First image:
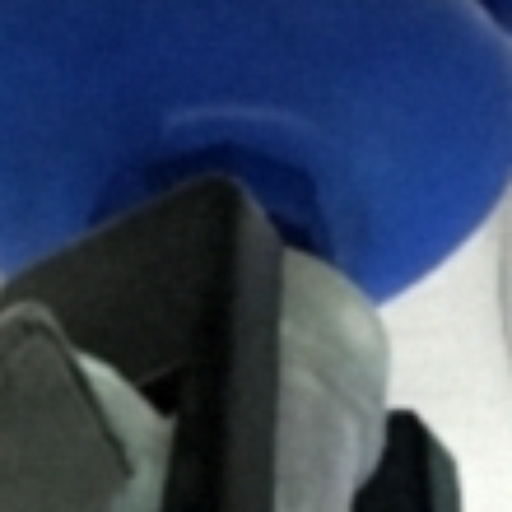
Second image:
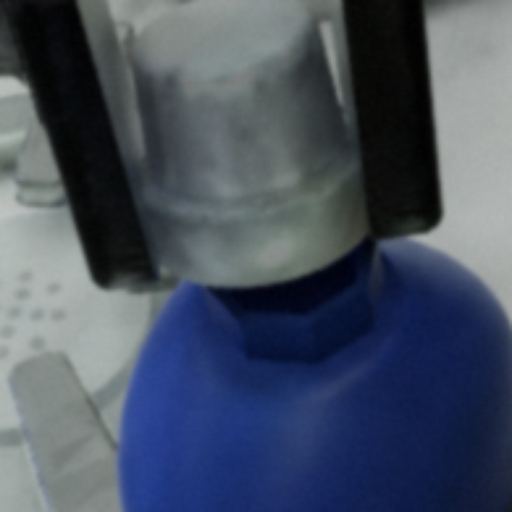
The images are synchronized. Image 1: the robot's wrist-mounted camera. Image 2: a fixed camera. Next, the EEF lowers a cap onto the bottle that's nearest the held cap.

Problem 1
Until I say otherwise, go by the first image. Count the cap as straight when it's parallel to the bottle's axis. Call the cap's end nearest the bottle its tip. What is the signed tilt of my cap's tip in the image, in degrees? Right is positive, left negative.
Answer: 13°

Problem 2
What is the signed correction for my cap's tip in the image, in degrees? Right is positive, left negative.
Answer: -13°

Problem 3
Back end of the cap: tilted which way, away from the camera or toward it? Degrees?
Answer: Away from the camera, 6°

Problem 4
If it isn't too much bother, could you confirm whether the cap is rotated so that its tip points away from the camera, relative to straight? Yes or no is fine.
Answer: No

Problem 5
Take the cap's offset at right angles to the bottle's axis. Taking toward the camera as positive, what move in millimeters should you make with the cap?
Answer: 2.0 mm

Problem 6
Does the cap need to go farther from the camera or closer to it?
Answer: Closer to the camera, by 2.0 mm.

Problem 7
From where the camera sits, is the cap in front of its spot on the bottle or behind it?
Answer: behind
